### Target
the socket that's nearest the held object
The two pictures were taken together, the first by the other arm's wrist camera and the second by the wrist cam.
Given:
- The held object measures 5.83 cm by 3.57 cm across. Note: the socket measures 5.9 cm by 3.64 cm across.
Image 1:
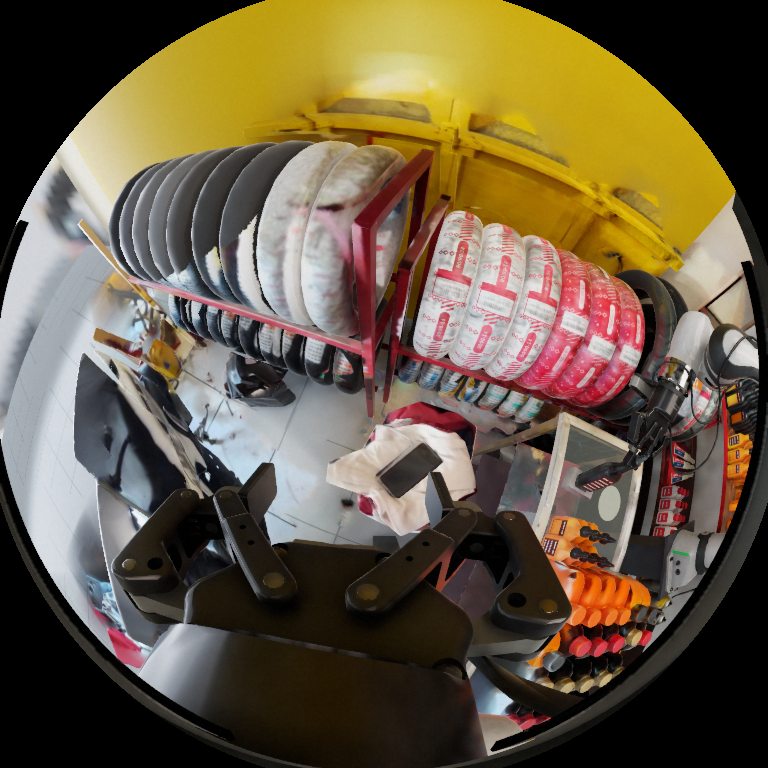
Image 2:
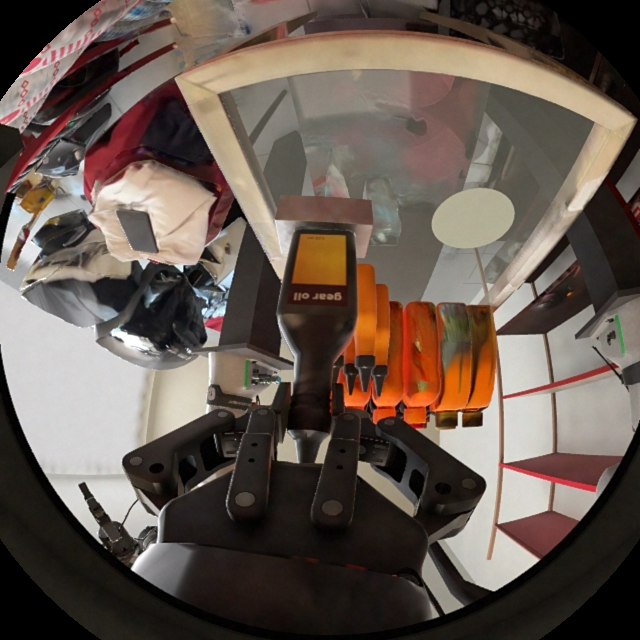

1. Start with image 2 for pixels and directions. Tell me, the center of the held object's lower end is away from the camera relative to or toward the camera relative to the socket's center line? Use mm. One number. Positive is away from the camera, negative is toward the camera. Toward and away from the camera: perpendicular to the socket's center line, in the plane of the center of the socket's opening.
-0.2
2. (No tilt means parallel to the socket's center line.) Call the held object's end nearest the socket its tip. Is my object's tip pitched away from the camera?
Yes.
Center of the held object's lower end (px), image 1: [584, 483]
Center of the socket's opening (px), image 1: [583, 483]
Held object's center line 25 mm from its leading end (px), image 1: [591, 480]
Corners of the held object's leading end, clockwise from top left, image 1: [578, 473], [592, 481], [590, 492], [576, 485]
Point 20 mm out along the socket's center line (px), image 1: [588, 482]
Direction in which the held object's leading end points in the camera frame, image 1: [-0.14, 0.51, 0.85]
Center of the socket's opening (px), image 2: [323, 239]
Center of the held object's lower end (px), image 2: [323, 242]
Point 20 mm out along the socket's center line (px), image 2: [322, 256]
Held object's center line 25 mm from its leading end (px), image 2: [322, 260]
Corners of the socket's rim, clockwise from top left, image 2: [291, 225], [356, 229], [352, 252], [294, 249]
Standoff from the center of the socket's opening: 3.5 mm
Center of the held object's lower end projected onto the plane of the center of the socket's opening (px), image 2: [323, 239]
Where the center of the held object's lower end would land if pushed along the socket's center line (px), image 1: [583, 483]
